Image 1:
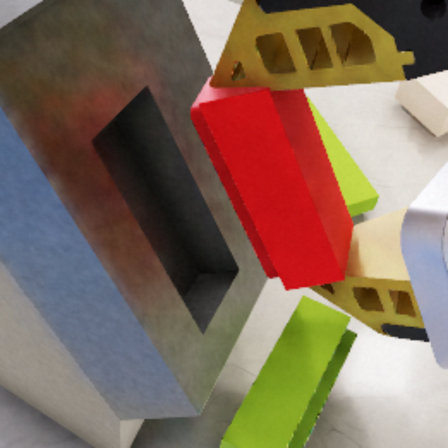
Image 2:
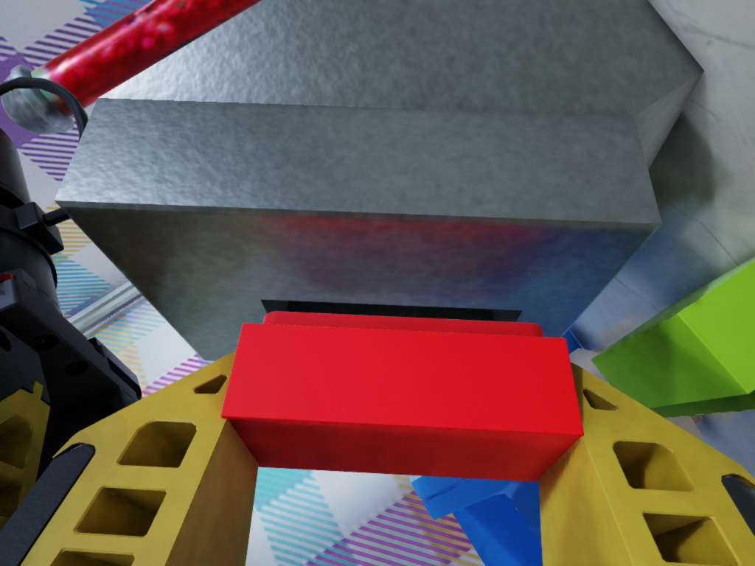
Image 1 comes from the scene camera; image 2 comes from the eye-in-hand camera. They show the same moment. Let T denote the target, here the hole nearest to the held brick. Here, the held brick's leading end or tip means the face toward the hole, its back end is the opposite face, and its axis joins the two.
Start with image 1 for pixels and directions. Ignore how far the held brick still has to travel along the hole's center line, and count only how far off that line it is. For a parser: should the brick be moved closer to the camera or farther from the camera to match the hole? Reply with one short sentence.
It should be moved closer to the camera.
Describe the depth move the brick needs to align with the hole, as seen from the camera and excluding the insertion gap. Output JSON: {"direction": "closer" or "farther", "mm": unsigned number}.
{"direction": "closer", "mm": 18.3}
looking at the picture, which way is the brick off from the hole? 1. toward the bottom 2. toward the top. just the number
2
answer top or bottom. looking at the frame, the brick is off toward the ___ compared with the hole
top
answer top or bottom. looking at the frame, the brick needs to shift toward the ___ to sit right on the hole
bottom
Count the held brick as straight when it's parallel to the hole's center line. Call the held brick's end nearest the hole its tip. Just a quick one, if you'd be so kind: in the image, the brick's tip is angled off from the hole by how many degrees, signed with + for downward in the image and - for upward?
+4°
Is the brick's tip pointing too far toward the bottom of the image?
Yes
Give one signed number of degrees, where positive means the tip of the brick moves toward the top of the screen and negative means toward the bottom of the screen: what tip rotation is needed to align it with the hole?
4
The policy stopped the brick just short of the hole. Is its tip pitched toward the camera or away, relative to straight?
Its tip is pitched toward the camera.
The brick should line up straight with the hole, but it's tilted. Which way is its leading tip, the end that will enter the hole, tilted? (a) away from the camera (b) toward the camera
b
